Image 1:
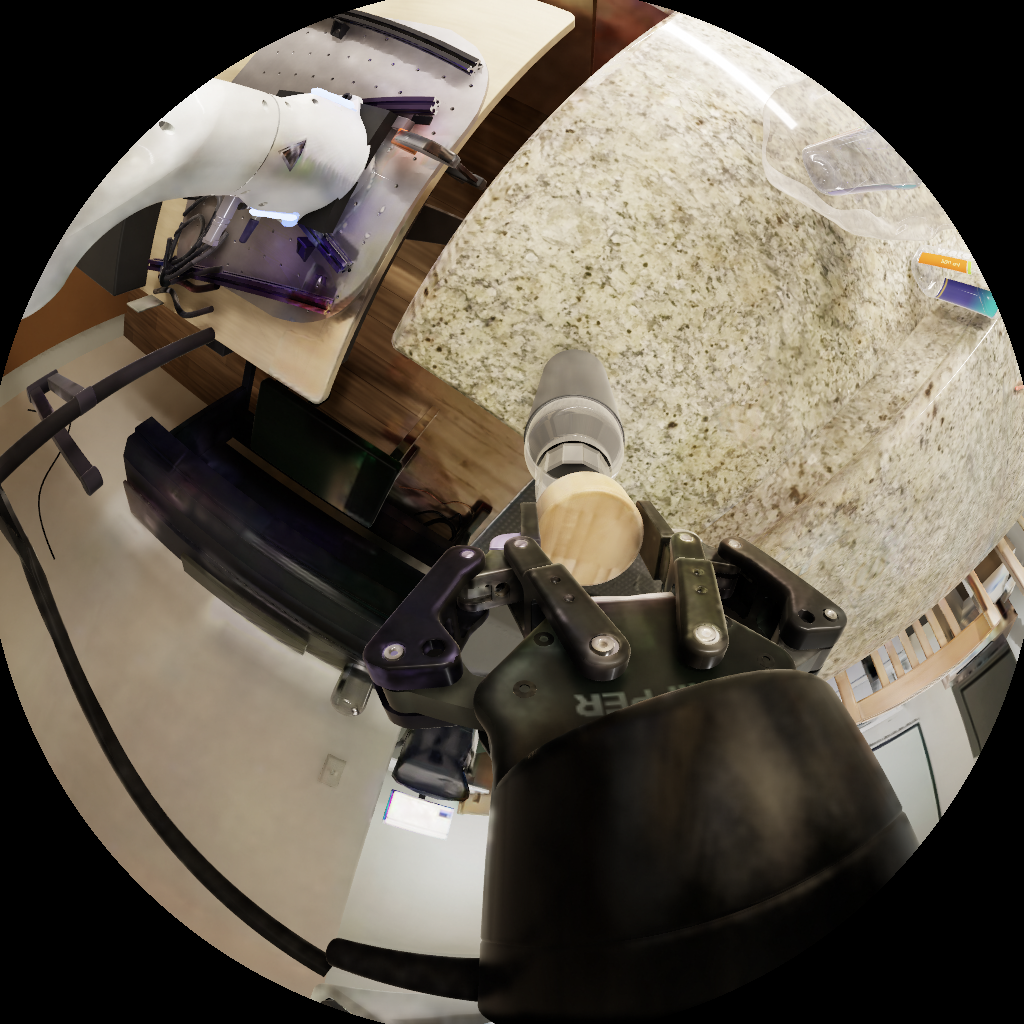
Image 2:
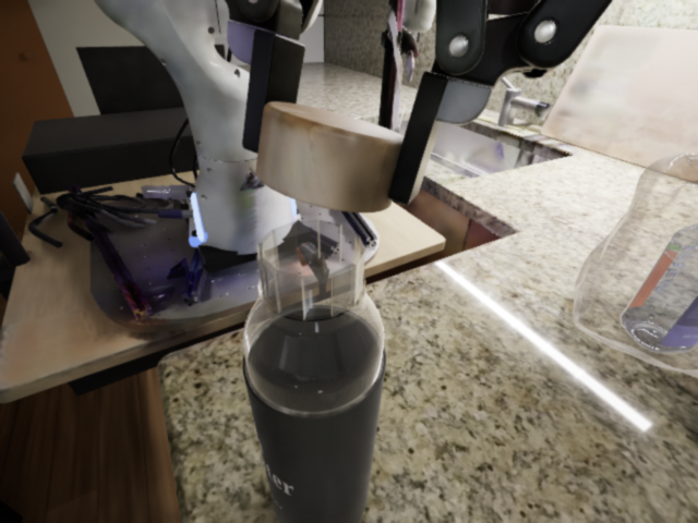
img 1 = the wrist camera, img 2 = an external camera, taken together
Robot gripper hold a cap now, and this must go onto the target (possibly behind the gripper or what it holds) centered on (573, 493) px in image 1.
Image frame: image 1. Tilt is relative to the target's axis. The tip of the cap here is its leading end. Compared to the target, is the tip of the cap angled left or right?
Left.

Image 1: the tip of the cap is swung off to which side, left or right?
left

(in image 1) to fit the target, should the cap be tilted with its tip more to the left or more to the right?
right

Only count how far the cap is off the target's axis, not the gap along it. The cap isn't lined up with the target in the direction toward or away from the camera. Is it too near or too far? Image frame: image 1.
Too near

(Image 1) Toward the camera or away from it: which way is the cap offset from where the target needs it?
Toward

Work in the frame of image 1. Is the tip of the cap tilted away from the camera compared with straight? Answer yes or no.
yes

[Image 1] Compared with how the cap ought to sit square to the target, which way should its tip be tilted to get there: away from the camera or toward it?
Toward it

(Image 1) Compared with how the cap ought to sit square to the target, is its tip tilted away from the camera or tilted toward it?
Away from the camera

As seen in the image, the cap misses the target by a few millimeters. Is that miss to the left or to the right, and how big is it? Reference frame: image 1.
To the right, 5.3 mm

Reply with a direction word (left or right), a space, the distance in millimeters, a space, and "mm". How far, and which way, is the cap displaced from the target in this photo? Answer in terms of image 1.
right 5.3 mm

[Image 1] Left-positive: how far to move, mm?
5.3 mm
